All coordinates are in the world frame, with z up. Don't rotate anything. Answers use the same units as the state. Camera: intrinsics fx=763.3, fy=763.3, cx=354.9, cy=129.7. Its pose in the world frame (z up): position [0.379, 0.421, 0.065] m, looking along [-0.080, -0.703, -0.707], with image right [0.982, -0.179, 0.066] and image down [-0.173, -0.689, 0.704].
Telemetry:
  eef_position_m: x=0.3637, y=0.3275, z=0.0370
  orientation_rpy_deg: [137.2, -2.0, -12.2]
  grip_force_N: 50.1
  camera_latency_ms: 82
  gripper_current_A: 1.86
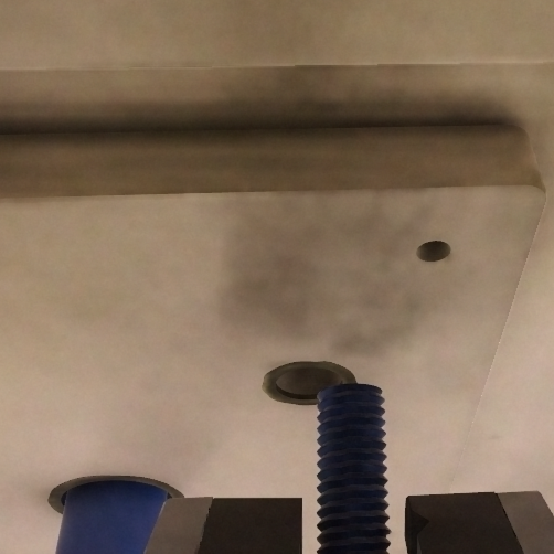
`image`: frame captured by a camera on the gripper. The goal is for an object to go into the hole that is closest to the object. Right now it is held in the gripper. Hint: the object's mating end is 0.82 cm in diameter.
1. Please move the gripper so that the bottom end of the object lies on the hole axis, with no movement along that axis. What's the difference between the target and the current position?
x=-0.0065, y=-0.0062, z=0.0000

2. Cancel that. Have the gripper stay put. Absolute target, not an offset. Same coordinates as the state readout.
x=0.3637, y=0.3275, z=0.0370

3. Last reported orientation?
[137.2, -2.0, -12.2]
